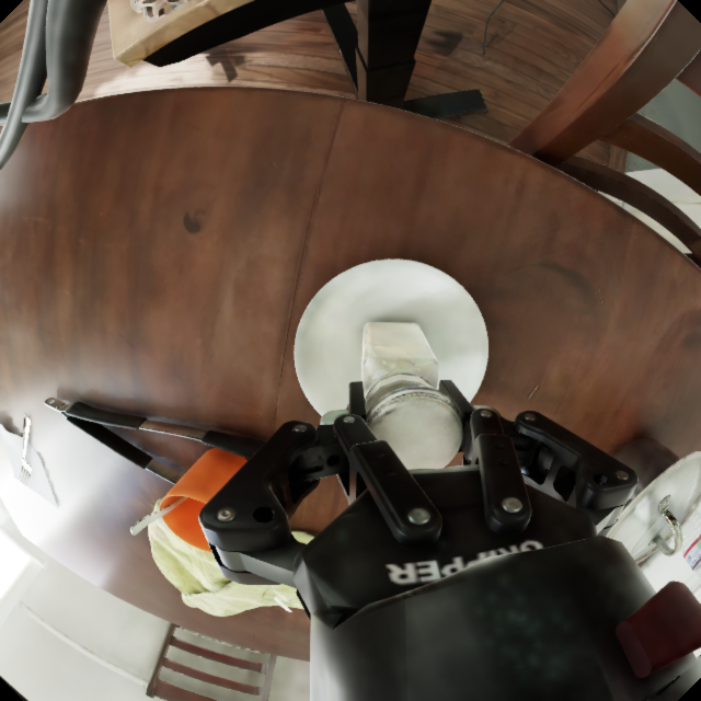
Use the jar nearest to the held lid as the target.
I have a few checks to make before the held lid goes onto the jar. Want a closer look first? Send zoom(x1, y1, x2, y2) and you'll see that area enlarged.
zoom(320, 340, 470, 490)
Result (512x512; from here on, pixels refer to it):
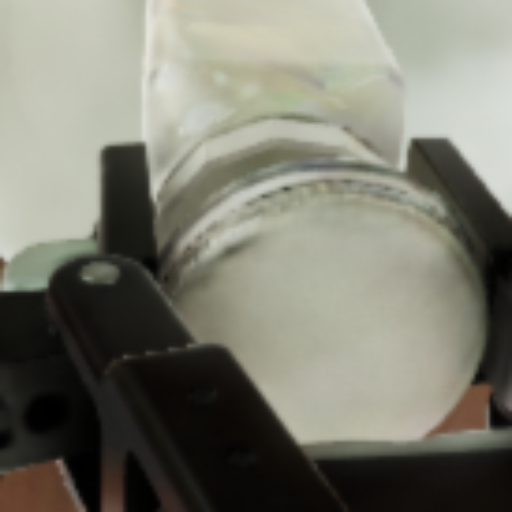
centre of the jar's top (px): [283, 257]
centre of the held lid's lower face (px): [312, 309]
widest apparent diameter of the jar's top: 262 px
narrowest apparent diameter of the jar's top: 221 px
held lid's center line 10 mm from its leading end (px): [325, 352]
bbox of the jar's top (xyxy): [150, 138, 411, 363]
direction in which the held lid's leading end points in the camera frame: [0.00, -0.32, 0.95]
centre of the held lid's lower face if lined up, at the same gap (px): [294, 326]
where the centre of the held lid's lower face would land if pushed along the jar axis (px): [299, 241]
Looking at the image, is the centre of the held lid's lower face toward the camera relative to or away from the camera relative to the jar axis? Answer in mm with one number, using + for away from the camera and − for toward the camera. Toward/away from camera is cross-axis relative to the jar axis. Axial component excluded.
-2.1
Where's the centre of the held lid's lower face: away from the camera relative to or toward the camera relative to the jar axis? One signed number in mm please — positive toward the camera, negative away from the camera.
2.1
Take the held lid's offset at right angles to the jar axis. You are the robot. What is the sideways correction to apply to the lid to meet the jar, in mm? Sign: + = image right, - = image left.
-2.7 mm
